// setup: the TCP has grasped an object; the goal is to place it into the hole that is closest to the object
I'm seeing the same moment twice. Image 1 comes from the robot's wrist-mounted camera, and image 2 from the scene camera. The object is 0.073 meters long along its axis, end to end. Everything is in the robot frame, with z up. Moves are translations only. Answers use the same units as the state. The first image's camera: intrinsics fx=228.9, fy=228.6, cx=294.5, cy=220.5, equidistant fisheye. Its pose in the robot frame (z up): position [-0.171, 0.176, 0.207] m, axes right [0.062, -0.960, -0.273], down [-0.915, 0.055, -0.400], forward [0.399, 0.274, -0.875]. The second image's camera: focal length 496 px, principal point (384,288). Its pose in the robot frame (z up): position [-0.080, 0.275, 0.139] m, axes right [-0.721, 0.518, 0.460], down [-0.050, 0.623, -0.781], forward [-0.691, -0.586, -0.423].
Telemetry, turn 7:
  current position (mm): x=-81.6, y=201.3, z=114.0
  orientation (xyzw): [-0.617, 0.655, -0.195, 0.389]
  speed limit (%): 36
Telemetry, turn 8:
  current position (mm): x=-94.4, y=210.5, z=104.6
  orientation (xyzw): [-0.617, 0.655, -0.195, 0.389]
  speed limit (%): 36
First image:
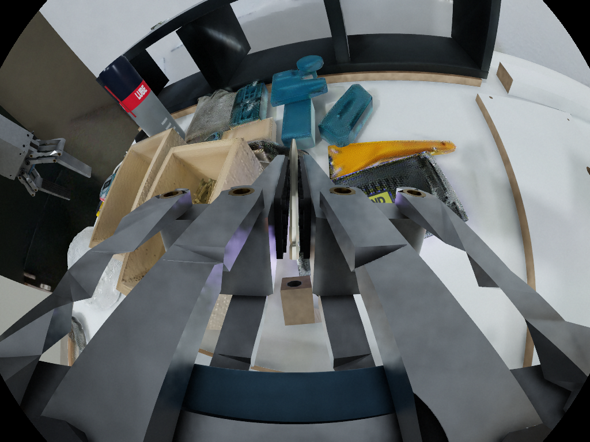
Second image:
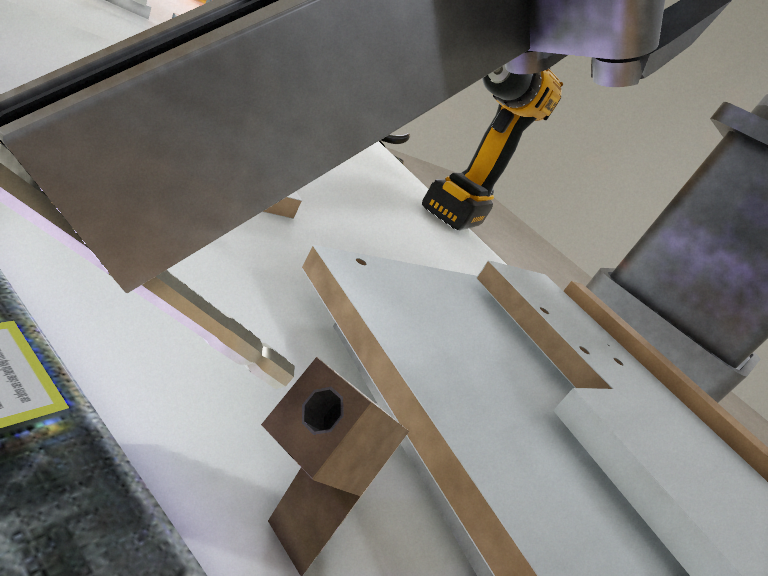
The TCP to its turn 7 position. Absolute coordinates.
x=-81.6, y=201.3, z=114.0

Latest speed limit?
36%
